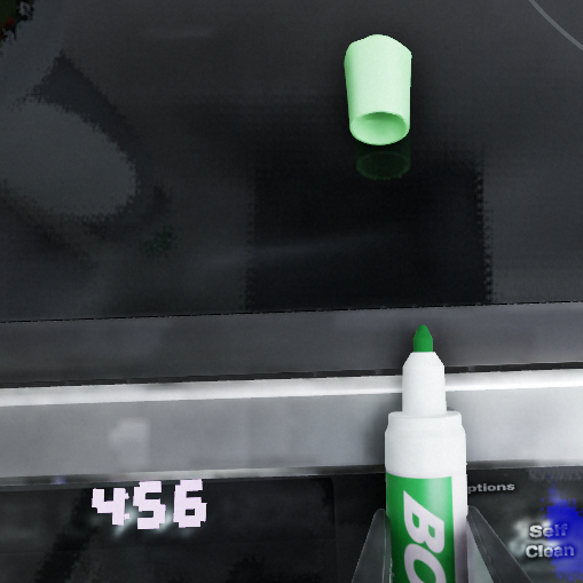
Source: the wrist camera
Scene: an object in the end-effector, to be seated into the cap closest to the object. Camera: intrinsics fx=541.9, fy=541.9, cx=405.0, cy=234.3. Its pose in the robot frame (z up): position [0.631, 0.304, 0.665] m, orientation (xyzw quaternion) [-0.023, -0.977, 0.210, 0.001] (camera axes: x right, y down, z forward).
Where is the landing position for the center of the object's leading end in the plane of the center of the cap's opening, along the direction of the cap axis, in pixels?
(410, 130)

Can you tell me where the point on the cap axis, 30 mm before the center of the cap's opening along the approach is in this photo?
(383, 232)

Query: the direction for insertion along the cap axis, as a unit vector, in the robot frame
[0.00, -1.00, 0.00]

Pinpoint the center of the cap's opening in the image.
(379, 128)

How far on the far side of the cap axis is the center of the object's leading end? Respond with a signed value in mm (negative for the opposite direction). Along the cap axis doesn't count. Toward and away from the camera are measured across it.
1.6

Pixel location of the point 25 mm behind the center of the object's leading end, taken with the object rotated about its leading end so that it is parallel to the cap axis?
(429, 443)

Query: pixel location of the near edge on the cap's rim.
(378, 111)

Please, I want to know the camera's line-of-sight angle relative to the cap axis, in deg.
55

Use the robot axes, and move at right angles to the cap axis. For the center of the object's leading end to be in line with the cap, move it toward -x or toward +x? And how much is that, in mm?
8.1 mm +x

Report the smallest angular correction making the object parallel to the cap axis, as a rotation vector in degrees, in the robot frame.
[13, 0, 2]

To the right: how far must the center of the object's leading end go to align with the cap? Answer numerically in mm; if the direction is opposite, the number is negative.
-8.1

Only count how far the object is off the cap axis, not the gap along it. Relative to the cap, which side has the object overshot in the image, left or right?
Right

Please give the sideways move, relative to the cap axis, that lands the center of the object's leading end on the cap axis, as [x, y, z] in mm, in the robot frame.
[8.1, 0.0, 1.6]

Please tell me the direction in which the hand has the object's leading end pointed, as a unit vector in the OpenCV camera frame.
[-0.02, -0.98, 0.20]

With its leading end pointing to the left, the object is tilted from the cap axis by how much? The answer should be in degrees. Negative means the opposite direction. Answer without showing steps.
-2

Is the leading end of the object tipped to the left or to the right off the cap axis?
right

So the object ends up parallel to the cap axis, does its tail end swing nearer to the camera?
yes

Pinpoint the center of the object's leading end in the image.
(422, 325)
